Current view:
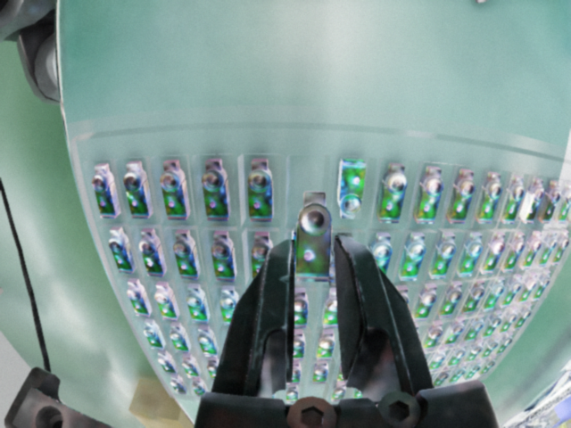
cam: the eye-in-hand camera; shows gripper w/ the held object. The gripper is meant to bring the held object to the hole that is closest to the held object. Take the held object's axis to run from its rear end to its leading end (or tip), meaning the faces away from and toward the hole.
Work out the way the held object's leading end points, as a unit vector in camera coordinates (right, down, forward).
[0.04, -0.11, 0.99]
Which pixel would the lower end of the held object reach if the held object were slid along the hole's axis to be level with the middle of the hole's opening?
x=306, y=193
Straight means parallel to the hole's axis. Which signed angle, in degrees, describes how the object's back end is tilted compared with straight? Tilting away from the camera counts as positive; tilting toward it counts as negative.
-21°
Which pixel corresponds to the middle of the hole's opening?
x=306, y=193
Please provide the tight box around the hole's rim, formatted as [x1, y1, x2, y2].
[285, 154, 330, 228]
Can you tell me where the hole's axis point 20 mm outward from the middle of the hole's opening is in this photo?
x=309, y=211
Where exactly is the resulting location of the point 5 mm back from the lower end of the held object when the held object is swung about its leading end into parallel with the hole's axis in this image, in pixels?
x=314, y=241
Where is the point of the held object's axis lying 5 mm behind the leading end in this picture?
x=313, y=236
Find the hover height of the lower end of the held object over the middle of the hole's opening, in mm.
39.9 mm
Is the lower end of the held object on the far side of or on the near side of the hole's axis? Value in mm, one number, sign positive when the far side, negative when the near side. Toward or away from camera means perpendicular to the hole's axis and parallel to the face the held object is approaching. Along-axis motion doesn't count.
-0.2
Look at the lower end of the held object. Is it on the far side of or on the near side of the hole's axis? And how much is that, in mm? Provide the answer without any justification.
Near side, 0.2 mm
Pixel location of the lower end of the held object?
x=313, y=234
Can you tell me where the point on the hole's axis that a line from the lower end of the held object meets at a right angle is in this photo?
x=313, y=234
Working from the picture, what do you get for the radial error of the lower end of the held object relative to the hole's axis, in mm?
0.3 mm
